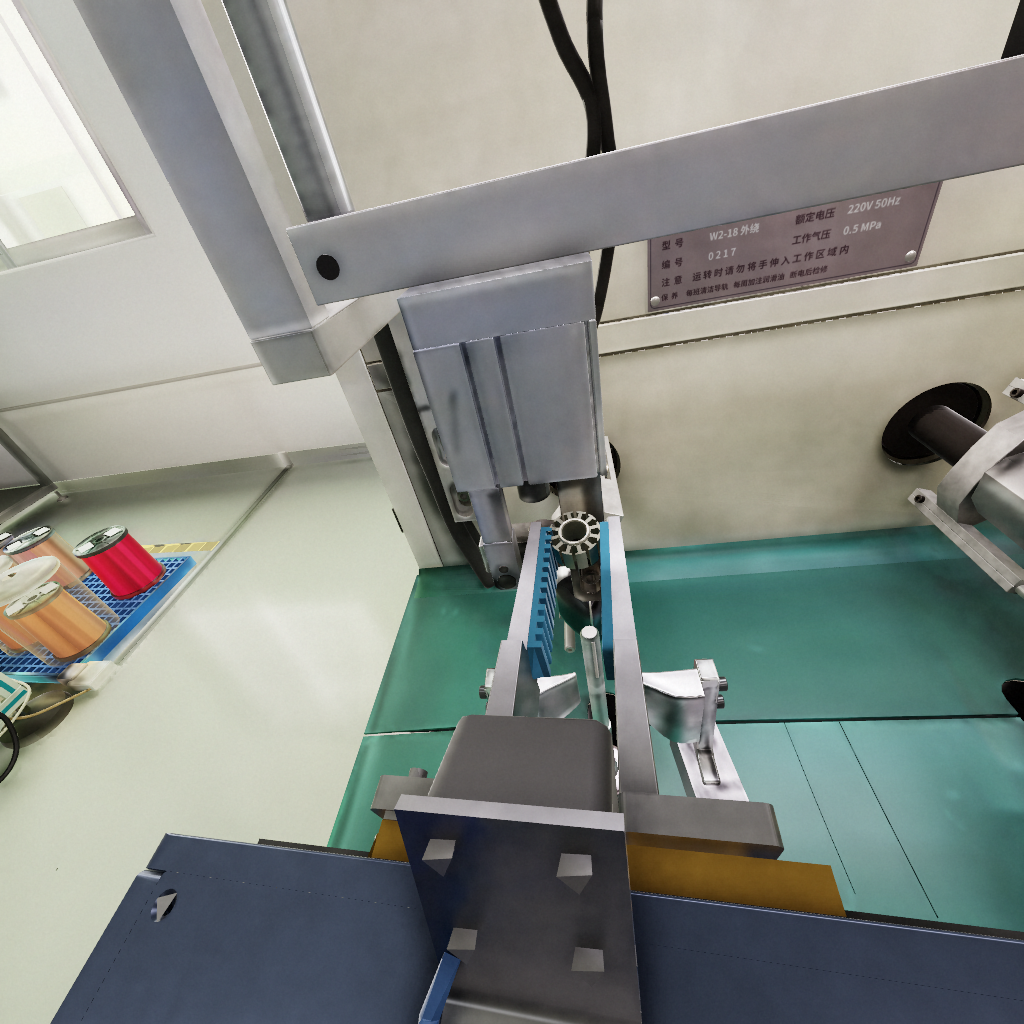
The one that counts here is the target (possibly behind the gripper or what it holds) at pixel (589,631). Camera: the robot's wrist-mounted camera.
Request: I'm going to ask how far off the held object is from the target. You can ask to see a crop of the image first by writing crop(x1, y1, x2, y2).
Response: crop(490, 470, 710, 690)
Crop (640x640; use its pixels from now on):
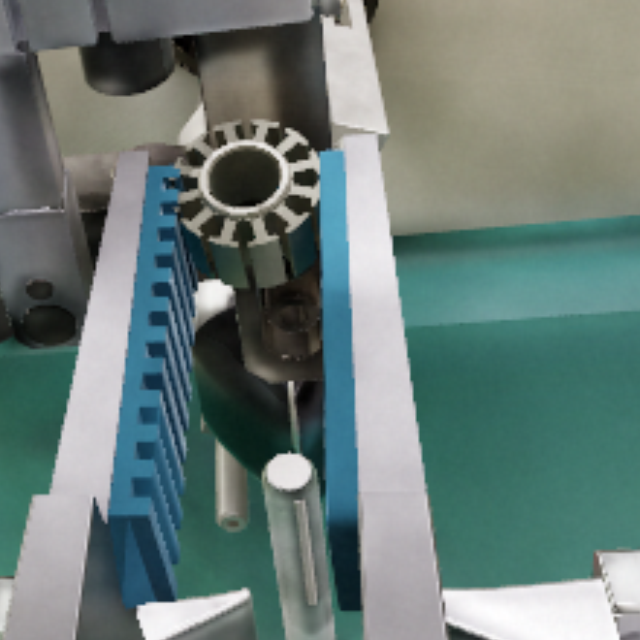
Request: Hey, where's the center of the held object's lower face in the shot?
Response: [255, 229]
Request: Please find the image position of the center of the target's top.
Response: [288, 470]
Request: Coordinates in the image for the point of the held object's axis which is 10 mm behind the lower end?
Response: [245, 183]
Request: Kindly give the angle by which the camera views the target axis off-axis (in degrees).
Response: 38
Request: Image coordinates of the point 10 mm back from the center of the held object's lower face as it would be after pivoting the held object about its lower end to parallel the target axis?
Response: [246, 165]
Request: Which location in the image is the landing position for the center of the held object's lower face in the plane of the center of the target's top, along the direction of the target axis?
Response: [282, 436]
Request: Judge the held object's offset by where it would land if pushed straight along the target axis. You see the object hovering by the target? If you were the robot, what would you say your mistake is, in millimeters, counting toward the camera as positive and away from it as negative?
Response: -6 mm
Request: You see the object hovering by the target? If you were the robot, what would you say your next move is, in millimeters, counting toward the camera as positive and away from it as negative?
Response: +6 mm
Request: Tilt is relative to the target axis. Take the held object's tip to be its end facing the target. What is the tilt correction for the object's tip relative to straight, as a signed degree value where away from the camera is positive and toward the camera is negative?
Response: -15°
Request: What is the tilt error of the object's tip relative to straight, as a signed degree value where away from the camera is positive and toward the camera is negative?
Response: +15°
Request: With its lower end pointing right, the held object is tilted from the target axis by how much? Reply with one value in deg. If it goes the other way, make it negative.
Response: +3
